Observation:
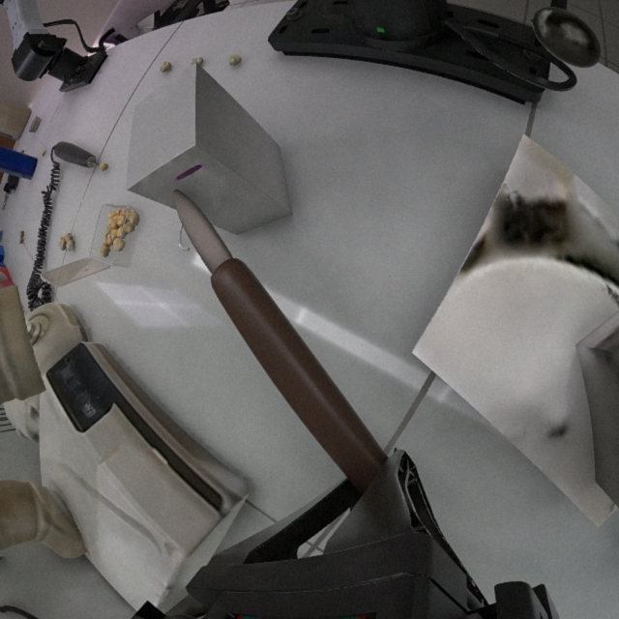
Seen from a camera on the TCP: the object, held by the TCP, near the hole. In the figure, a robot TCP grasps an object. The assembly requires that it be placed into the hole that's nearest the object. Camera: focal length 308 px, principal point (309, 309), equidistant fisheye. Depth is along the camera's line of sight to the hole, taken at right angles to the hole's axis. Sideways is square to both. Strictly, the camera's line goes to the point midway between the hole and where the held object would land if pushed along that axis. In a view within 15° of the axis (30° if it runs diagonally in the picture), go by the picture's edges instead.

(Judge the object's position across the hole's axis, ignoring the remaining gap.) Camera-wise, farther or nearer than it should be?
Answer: Farther

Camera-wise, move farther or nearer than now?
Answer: Nearer

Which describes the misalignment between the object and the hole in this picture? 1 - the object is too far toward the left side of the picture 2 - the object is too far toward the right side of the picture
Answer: 1

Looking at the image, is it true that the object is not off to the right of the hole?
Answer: Yes

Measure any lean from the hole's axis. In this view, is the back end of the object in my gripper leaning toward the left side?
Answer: No

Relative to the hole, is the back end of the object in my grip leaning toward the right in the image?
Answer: Yes

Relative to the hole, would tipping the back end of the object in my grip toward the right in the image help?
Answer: No
